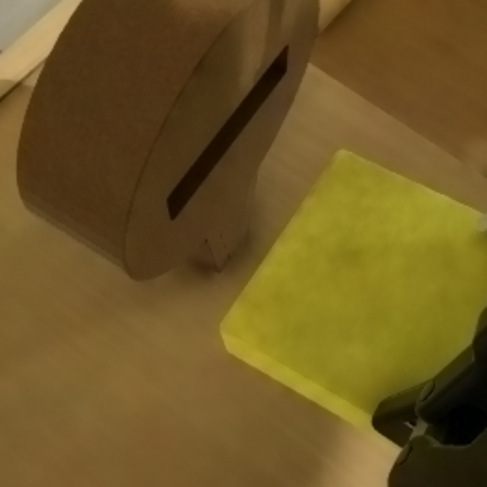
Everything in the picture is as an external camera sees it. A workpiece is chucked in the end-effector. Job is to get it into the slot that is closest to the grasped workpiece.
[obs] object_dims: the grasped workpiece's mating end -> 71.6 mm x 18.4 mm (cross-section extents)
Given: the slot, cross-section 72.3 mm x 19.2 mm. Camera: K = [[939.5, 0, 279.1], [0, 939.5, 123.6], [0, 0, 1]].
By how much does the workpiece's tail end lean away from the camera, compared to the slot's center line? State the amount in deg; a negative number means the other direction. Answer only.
-6
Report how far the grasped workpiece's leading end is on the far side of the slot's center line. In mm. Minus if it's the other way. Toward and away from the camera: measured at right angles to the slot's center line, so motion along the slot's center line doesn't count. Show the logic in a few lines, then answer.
Leading end at (282, 244), slot at (231, 130)
Gap along the axis ≈ 38.3 mm
Pushed straight in, it lands at (181, 184)
Its miss has a component of 15.7 px towards the camera
Scale that way ≈ 0.91 px/mm
Offset = 15.7 / 0.91 = 17.3 mm
So: -17.3
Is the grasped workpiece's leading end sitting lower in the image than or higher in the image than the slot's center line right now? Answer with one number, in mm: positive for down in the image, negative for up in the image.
23.4
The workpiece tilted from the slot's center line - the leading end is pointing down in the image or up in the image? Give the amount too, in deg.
Down, 4°
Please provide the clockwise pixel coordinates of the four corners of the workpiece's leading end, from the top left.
(338, 144), (340, 174), (223, 350), (215, 327)
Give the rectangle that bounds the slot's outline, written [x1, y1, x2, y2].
[166, 41, 288, 224]
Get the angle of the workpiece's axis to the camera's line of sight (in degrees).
73°
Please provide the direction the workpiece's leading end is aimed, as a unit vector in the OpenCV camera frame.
[-0.85, -0.39, 0.35]
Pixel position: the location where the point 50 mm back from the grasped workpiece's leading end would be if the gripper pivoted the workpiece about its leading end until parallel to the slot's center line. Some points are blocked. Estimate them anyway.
(426, 329)
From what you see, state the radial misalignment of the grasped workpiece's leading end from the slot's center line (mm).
29.0 mm
